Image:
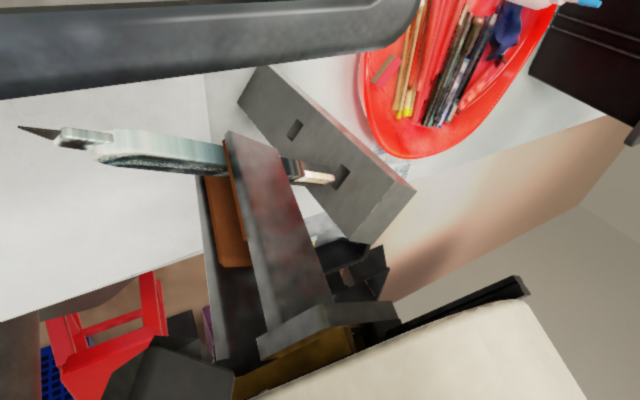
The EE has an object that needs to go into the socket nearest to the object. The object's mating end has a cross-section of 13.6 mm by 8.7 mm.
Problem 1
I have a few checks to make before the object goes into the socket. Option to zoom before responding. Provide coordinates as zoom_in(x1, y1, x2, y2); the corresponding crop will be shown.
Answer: zoom_in(260, 110, 370, 220)
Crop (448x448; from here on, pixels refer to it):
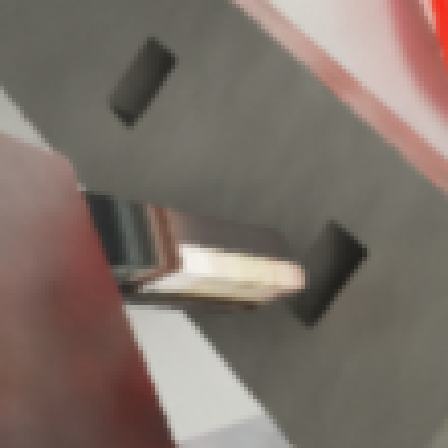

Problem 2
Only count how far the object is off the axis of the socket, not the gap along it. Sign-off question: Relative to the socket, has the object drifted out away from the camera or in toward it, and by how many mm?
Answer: Out away from the camera, 8.0 mm

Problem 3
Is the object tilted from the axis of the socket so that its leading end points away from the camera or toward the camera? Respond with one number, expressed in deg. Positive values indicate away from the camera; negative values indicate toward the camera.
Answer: +8.2

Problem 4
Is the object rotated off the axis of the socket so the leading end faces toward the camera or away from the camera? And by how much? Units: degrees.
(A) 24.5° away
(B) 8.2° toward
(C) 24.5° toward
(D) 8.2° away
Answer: D

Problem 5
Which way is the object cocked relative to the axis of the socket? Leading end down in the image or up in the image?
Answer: up

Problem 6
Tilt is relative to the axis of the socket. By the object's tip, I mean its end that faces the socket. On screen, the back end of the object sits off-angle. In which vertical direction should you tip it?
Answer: Up

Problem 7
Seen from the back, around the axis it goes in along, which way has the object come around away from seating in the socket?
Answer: Clockwise
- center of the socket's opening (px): [321, 273]
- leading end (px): [266, 276]
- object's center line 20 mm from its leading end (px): [182, 264]
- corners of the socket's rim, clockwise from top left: [332, 215], [369, 252], [310, 331], [276, 293]
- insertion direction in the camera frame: [0.65, 0.18, 0.73]
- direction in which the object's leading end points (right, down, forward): [0.59, 0.03, 0.81]
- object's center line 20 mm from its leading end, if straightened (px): [173, 243]
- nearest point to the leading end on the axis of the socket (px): [312, 269]
